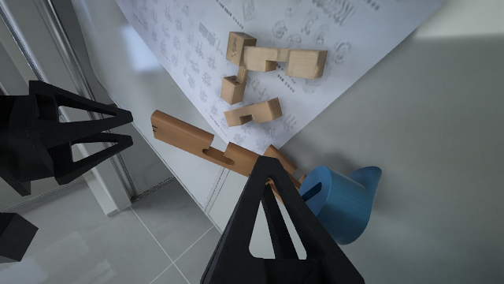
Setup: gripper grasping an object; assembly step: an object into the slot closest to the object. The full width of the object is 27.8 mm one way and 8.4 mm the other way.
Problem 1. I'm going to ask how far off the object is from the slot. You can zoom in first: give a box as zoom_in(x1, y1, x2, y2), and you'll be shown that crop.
zoom_in(90, 34, 340, 284)
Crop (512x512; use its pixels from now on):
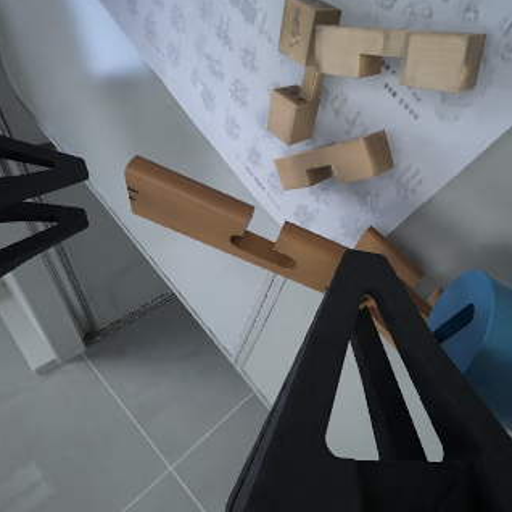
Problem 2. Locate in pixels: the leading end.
(375, 289)
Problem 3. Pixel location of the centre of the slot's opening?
(450, 327)
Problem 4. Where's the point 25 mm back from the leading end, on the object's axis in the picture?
(313, 262)
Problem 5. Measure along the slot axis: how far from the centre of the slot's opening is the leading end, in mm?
31.9 mm
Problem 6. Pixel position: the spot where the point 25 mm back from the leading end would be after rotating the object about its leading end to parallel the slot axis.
(315, 258)
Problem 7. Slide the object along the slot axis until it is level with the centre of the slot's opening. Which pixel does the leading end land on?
(450, 327)
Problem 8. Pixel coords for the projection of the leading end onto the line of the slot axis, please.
(375, 288)
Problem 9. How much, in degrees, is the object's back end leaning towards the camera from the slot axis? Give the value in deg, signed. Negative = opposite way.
4
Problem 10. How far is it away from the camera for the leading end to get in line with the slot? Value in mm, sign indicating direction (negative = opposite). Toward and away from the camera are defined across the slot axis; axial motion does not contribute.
0.2
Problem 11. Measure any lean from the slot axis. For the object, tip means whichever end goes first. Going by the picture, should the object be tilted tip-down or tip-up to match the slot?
tip-down
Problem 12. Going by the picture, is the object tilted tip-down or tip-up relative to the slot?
tip-up
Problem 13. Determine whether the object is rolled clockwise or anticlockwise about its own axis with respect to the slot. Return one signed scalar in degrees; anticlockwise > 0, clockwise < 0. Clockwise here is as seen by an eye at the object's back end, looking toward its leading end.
-8
